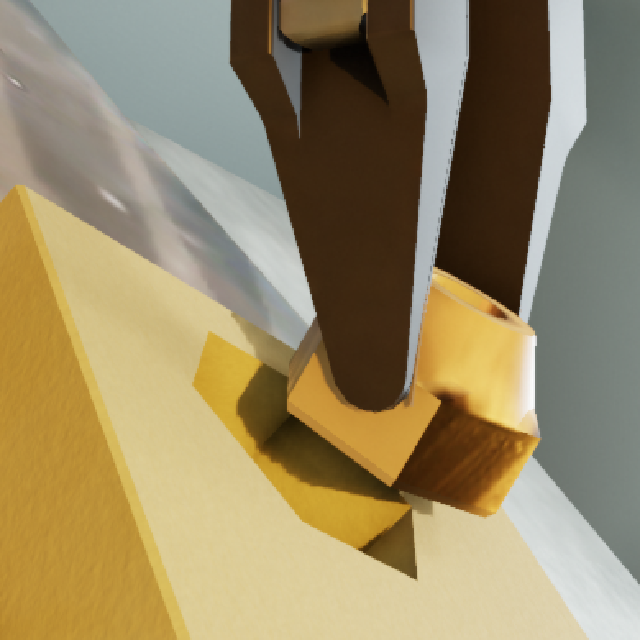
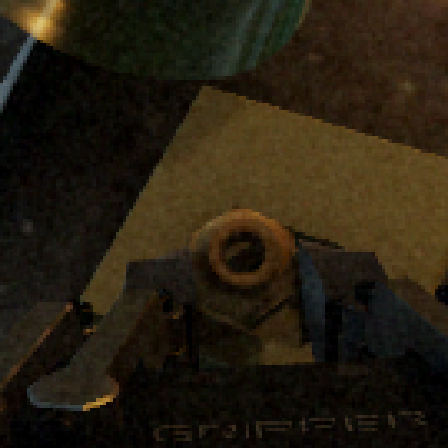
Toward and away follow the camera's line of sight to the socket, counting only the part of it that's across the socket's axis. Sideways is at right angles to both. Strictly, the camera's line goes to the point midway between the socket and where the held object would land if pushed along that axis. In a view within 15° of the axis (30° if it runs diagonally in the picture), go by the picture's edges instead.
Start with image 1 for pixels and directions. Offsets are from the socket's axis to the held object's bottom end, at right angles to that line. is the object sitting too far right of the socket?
yes
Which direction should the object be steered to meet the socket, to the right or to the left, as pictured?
It should be steered to the left.
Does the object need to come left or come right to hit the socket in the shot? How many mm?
Left, 5.0 mm
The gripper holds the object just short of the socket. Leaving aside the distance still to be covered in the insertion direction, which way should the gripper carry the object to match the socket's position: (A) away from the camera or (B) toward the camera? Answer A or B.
B
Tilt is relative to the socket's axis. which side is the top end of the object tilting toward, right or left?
left
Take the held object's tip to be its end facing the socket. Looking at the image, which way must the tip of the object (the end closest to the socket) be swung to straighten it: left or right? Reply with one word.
left
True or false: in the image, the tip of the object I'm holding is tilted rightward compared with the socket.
True
